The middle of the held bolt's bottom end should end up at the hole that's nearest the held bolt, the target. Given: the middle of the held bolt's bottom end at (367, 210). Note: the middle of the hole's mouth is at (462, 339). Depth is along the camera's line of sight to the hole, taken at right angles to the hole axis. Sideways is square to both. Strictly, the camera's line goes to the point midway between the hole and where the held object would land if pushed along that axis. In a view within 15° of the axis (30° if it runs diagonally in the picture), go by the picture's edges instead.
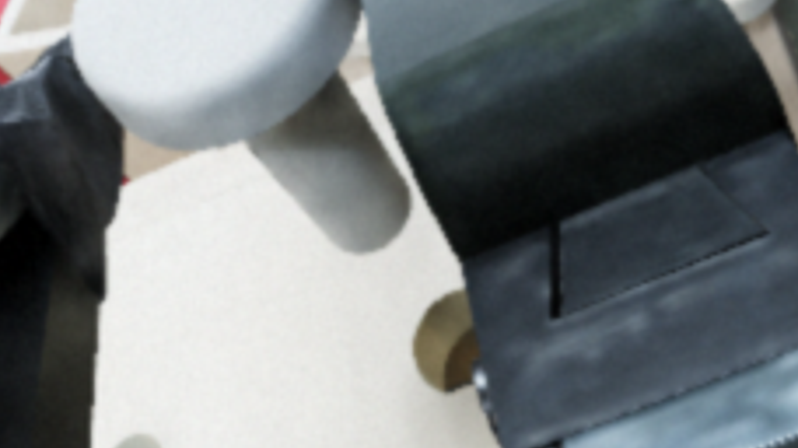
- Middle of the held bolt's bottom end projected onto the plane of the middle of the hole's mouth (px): (442, 293)
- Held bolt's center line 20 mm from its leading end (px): (314, 138)
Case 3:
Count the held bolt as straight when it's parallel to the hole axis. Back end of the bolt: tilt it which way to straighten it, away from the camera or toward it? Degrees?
Away from the camera, 4.3°
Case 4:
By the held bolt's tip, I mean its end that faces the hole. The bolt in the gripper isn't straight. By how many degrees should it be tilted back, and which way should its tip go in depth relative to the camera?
4.3°, tip toward the camera
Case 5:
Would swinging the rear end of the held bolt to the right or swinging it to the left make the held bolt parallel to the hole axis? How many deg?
3.4° left
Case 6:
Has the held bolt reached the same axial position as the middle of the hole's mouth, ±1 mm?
No
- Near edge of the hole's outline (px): (496, 377)
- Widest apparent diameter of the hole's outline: 111 px
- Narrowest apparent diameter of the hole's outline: 95 px
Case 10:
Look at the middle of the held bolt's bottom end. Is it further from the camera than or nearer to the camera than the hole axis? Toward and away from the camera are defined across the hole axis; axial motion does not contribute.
Further
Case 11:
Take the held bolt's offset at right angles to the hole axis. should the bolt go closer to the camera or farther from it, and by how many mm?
closer to the camera, 8.2 mm
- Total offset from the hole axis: 8.6 mm
